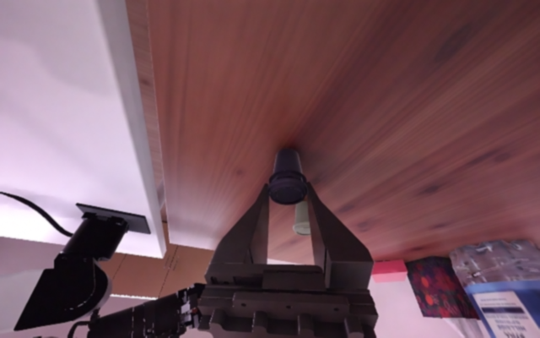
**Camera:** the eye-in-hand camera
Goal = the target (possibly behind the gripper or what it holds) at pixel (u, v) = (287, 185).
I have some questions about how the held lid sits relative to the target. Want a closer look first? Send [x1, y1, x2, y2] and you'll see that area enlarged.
[240, 140, 340, 240]
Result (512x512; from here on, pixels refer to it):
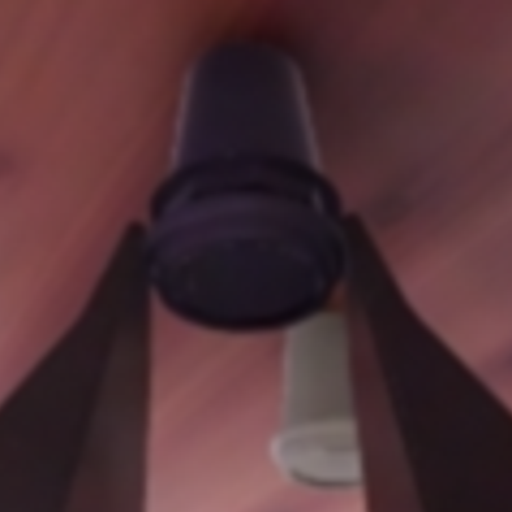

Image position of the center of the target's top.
[244, 234]

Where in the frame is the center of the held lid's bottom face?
[243, 253]

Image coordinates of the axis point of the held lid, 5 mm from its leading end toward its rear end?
[243, 278]

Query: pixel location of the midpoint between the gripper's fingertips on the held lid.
[247, 245]

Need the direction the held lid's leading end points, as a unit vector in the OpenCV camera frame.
[0.05, -0.76, 0.65]

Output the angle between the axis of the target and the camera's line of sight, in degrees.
55°

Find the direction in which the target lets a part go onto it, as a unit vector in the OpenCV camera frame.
[0.05, -0.77, 0.64]

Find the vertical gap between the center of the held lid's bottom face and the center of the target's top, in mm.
5.7 mm

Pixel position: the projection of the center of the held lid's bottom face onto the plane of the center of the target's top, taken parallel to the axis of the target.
[242, 227]

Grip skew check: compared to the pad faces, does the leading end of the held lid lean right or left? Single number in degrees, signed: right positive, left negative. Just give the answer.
0

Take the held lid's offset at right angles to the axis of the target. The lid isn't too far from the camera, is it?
No, it isn't.
